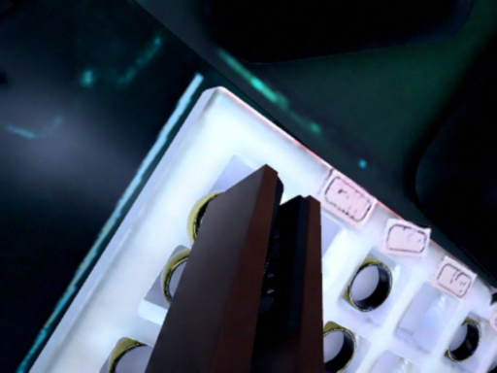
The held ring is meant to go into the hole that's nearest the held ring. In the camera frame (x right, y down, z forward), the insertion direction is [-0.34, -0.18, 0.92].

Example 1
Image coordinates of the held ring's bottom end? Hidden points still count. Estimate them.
(219, 225)
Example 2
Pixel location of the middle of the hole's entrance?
(245, 205)
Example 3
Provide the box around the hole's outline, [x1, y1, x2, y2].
[191, 151, 294, 255]
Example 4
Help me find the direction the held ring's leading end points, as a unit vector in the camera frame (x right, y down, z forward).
[-0.46, -0.06, 0.89]
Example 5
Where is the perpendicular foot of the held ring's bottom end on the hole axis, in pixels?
(249, 208)
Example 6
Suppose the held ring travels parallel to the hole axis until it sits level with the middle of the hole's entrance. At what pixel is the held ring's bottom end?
(216, 222)
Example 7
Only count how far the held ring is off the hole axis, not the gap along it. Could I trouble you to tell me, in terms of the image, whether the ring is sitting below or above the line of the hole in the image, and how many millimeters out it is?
Below, 5 mm
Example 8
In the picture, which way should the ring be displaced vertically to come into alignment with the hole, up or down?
Up
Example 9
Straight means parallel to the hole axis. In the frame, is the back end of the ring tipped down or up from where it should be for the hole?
up
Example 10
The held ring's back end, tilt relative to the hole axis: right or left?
right
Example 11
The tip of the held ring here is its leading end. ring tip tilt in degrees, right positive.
-7.8
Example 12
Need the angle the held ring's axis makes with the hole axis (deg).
9.8°
